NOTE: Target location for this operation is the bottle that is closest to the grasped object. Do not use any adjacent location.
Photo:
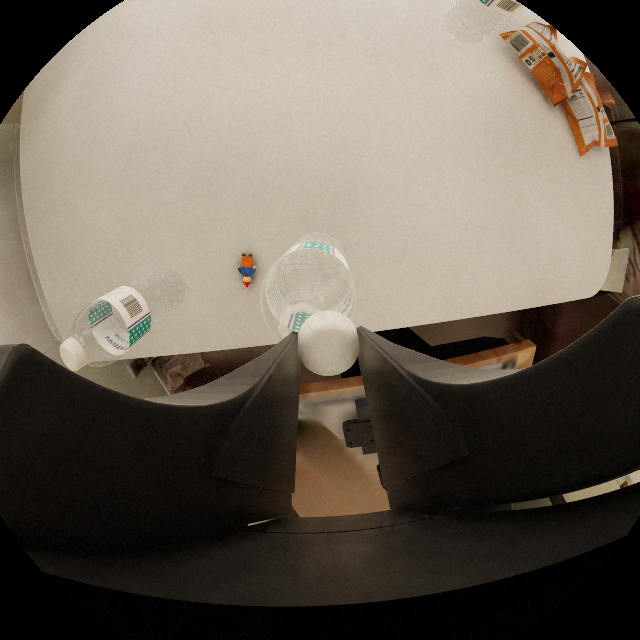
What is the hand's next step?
Tilt the grasped object's back end 2.1° left and 4.2° away from the camera, pivoting on its leading end. Move the grasped object 13 mm left. Then push it straight on.
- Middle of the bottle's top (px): (301, 330)
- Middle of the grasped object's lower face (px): (327, 339)
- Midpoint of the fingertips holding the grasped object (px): (325, 335)
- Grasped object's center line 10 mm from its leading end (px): (328, 348)
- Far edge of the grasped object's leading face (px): (324, 364)
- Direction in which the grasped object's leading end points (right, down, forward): [-0.01, -0.35, 0.94]
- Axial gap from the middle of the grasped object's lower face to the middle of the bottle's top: 5 mm
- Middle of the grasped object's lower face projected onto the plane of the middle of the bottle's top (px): (327, 334)
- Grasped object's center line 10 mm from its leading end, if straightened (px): (327, 349)
